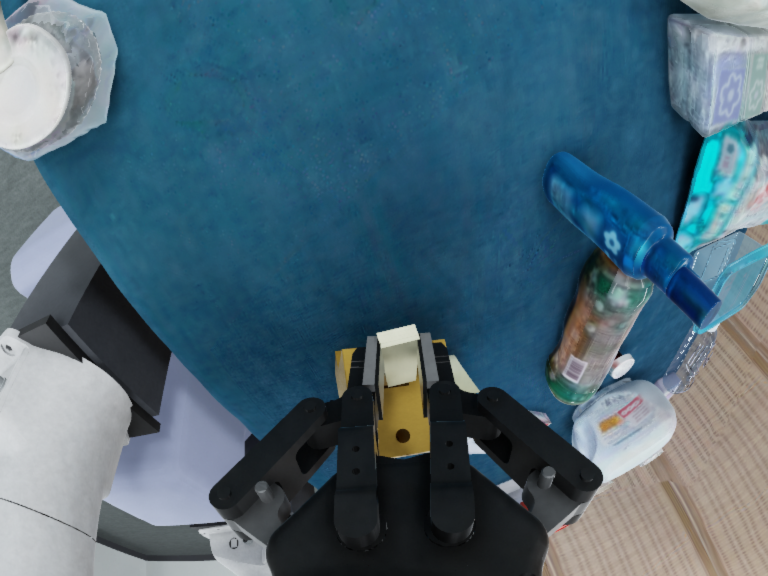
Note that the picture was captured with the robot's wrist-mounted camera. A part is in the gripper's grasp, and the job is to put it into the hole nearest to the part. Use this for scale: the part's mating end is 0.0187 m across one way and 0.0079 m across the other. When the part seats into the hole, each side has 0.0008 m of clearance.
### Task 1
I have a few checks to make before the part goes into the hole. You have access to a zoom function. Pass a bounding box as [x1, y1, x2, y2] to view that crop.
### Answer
[340, 290, 450, 400]
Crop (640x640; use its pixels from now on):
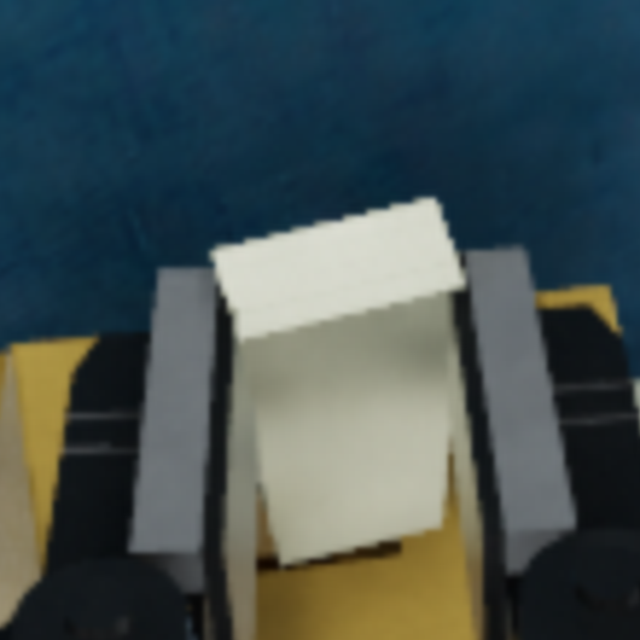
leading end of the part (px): (352,513)
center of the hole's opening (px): (310,526)
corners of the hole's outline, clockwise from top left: (217,496), (388,477), (403,555), (230,576)
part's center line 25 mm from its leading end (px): (349,450)
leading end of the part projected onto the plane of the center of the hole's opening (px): (343,525)
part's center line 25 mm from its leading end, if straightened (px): (402,452)
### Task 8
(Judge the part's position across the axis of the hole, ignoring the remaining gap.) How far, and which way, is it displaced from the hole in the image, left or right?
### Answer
3.8 mm right
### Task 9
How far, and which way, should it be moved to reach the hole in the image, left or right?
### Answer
3.8 mm left
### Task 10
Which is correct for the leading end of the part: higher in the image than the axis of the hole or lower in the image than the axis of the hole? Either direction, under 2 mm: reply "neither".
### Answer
neither
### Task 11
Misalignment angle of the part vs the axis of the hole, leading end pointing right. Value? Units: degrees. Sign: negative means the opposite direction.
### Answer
12.6
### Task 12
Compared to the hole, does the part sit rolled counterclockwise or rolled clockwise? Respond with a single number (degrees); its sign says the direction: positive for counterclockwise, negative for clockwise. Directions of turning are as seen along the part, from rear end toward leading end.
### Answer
4.0
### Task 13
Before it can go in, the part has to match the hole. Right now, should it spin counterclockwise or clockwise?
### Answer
clockwise
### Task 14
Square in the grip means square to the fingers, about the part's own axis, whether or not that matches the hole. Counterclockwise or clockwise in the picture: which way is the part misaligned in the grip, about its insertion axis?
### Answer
counterclockwise
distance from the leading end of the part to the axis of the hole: 3.8 mm
